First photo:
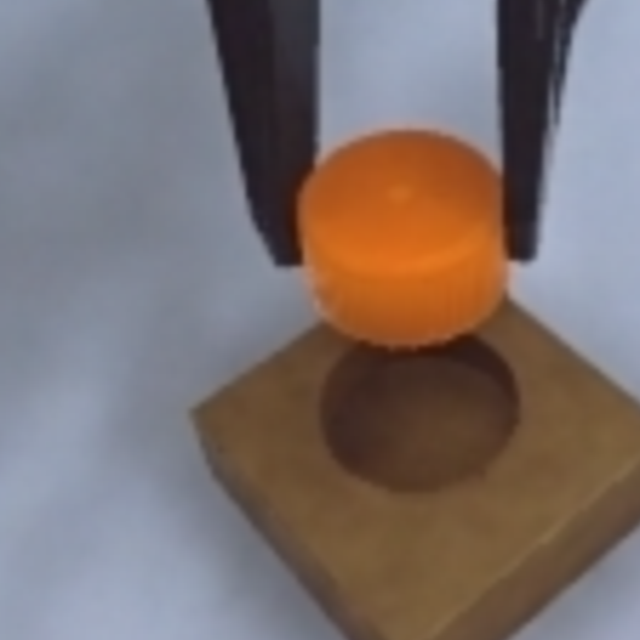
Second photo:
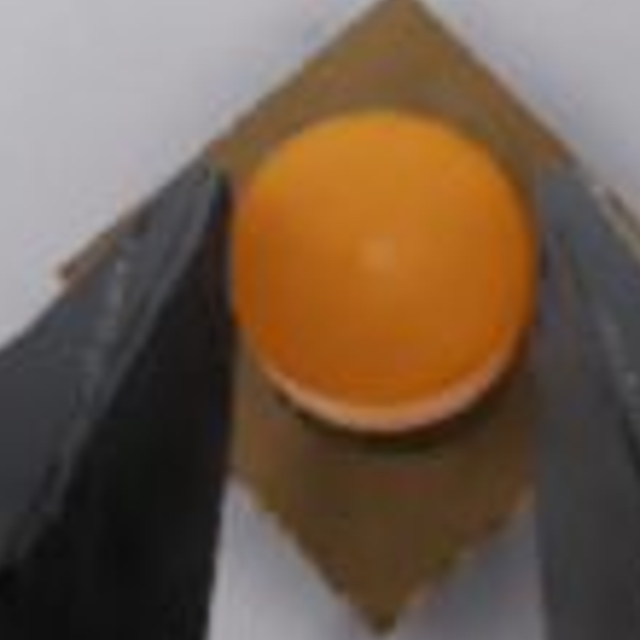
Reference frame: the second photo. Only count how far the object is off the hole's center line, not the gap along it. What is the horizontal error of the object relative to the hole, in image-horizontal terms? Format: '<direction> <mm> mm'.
left 1 mm
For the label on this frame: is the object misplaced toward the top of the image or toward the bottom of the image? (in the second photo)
Bottom
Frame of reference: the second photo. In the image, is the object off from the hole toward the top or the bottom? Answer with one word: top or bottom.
bottom
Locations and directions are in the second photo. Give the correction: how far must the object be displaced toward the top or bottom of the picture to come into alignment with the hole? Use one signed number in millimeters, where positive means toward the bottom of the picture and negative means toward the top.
-2 mm
